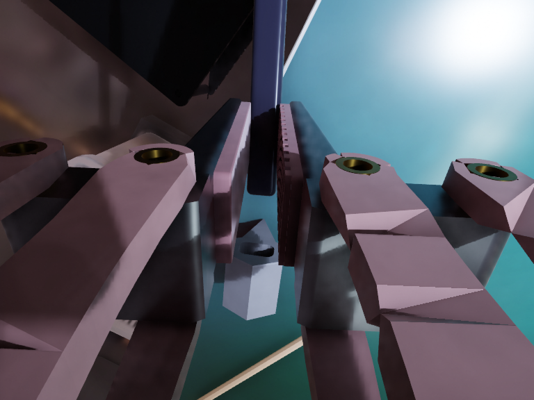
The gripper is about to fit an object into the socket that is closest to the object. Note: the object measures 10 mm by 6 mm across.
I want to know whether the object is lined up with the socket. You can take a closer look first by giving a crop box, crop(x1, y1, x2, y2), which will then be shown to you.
crop(160, 90, 390, 320)
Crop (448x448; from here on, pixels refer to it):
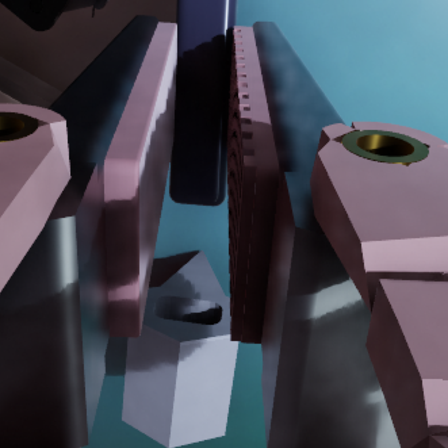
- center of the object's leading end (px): (197, 204)
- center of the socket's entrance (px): (188, 309)
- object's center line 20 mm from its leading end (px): (203, 88)
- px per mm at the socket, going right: 5.3
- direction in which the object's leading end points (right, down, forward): [-0.05, 0.98, 0.20]
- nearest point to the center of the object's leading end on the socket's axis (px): (200, 203)
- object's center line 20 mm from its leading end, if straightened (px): (210, 91)
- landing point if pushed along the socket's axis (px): (185, 310)
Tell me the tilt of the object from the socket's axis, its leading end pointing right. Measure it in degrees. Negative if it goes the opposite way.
4
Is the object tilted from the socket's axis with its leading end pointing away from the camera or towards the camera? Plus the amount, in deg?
10 deg towards
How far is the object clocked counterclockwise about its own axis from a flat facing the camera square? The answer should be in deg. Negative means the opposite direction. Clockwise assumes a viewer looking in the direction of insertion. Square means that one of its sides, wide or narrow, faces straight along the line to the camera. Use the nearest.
-11
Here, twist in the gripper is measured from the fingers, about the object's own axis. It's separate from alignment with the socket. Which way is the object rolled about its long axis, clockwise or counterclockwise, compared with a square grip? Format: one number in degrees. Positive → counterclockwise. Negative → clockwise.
-11
